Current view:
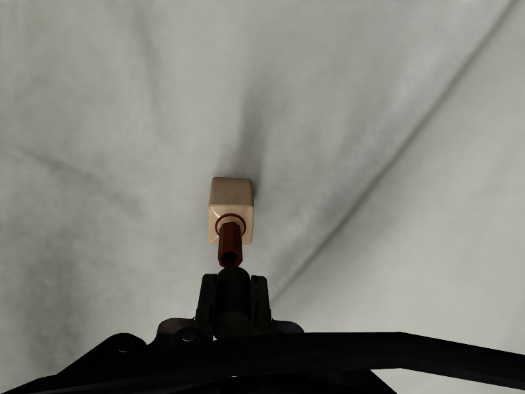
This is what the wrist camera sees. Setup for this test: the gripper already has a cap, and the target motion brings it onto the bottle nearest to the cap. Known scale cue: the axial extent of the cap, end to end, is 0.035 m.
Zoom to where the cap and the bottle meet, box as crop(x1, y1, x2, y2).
crop(180, 200, 340, 360)
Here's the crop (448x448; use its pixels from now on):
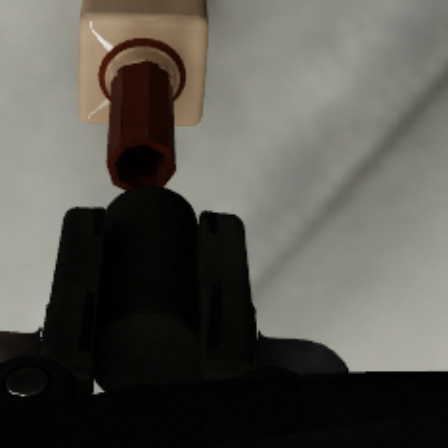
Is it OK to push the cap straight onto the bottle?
Not yet. Swing the cap's back end 6° further from the camera, pivoting on its leading end. Move the cap 1.5 mm to the left and 4.6 mm nearer to the camera. Then guide it straight on.
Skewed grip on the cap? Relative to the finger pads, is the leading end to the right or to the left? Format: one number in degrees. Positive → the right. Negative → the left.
0
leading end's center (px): (149, 227)
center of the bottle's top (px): (141, 167)
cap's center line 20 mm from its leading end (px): (148, 298)
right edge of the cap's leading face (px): (197, 226)
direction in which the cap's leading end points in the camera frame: [-0.07, -0.35, 0.94]
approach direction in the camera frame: [-0.07, -0.43, 0.90]
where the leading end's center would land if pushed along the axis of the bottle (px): (149, 187)
